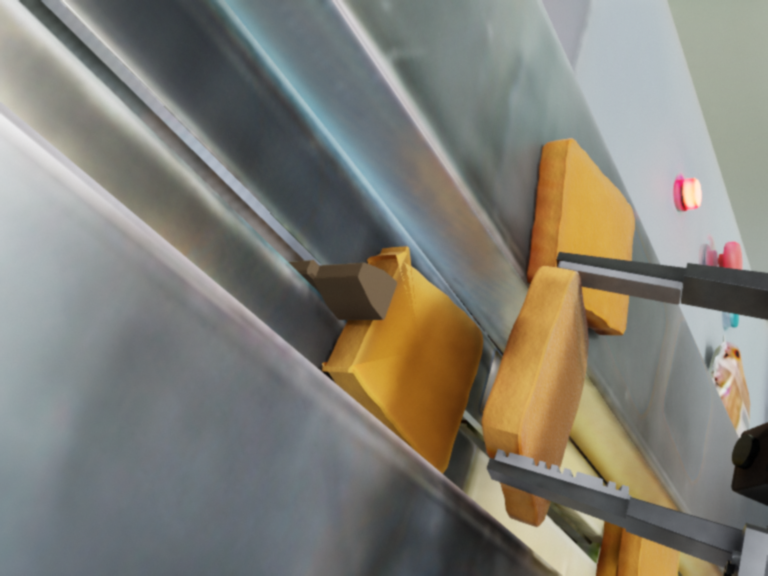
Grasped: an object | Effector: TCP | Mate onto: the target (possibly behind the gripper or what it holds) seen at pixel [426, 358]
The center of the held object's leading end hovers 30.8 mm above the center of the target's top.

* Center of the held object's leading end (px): (526, 389)
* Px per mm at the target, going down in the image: 2.6
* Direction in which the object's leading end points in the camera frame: [-0.89, -0.18, 0.42]
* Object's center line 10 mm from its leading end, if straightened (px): (550, 390)
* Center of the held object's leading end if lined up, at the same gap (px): (497, 361)
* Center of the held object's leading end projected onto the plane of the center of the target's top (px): (458, 385)
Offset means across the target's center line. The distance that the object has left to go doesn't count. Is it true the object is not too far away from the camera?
No
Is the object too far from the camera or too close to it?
Too far from the camera, by 24.5 mm.
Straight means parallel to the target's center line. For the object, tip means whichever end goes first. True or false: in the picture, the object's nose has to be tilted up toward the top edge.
False
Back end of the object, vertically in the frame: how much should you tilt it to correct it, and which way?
11°, up
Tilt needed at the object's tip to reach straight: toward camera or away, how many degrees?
Away, 13°
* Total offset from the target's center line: 26.4 mm
